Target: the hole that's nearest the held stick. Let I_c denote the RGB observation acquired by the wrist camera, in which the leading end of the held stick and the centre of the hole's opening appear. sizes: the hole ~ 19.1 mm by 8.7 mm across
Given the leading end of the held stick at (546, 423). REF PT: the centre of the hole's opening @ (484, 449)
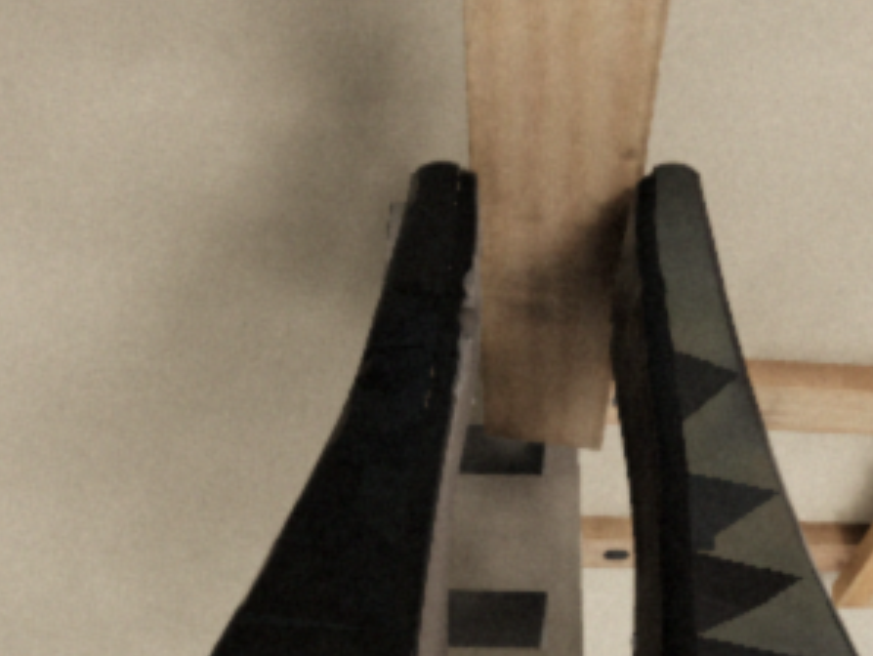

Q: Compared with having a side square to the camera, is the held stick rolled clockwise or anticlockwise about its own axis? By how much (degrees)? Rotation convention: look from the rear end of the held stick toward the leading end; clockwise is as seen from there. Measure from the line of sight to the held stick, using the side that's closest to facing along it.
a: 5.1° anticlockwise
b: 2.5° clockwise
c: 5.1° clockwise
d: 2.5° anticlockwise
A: c
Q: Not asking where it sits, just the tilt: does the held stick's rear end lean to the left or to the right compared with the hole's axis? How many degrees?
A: 1.5° left
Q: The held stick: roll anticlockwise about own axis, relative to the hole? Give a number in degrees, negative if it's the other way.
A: -7.5
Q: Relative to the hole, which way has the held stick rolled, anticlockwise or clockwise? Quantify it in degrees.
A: 7.5° clockwise
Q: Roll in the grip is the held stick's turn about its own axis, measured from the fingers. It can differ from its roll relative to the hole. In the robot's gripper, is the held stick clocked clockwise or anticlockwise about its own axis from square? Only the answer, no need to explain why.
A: clockwise
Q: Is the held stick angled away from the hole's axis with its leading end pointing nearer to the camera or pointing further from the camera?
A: further
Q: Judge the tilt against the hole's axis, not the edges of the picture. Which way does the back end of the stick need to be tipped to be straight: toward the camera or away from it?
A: The back end needs to be tipped away from the camera.
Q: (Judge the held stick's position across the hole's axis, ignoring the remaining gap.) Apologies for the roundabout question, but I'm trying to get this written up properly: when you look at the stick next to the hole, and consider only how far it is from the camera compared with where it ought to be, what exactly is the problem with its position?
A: It's too far from the camera
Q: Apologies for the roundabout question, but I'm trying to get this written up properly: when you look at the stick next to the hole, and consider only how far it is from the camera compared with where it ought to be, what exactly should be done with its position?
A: Move it closer to the camera
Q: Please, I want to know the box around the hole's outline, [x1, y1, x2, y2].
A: [419, 423, 547, 475]
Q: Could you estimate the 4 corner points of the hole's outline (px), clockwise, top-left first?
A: (422, 423), (547, 426), (547, 475), (419, 472)
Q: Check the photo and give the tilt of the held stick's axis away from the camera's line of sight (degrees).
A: 26.8
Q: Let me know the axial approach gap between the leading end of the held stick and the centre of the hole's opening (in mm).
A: 3.4
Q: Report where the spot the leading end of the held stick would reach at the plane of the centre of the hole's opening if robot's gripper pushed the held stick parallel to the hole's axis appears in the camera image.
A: (544, 435)
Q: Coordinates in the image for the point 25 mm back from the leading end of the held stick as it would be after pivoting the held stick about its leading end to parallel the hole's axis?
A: (556, 322)
